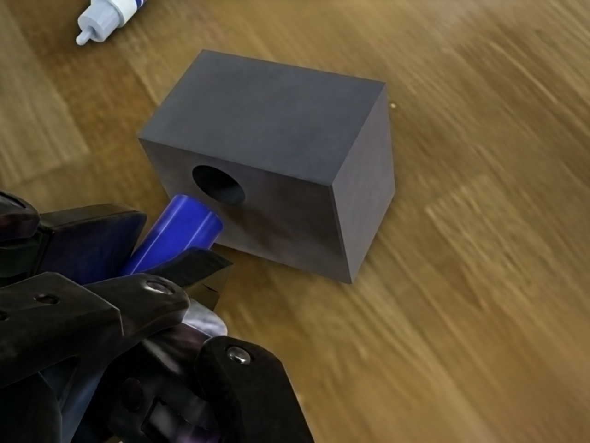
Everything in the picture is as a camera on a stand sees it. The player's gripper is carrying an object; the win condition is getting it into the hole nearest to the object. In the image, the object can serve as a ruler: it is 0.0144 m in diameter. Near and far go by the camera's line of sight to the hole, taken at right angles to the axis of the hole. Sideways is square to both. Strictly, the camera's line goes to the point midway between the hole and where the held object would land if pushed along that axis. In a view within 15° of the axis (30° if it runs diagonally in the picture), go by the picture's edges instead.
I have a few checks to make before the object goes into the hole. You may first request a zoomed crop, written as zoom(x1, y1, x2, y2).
zoom(130, 110, 280, 260)
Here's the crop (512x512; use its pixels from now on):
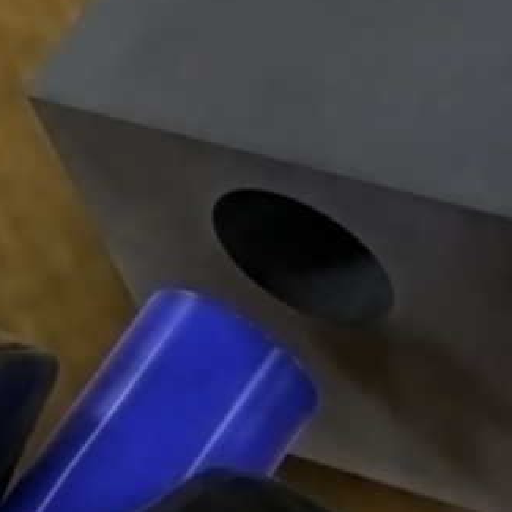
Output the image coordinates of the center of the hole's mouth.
(303, 260)
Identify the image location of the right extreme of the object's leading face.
(317, 405)
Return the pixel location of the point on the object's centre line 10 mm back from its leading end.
(160, 458)
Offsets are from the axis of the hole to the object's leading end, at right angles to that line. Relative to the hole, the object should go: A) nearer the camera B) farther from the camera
A
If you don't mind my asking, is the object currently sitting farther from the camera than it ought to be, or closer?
farther
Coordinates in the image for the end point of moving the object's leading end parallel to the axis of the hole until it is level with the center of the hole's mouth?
(285, 274)
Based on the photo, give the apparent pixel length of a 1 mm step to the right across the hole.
13.7
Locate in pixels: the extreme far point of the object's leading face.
(220, 375)
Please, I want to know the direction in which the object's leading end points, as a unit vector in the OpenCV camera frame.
[0.49, -0.78, 0.38]
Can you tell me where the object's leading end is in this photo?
(236, 350)
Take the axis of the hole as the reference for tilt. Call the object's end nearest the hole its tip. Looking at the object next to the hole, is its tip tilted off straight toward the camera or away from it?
Its tip is tilted off toward the camera.
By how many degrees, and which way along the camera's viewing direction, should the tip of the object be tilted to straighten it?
6.5° away from the camera
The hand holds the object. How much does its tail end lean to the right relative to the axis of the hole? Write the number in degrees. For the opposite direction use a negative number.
-1.9
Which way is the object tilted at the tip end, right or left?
Right
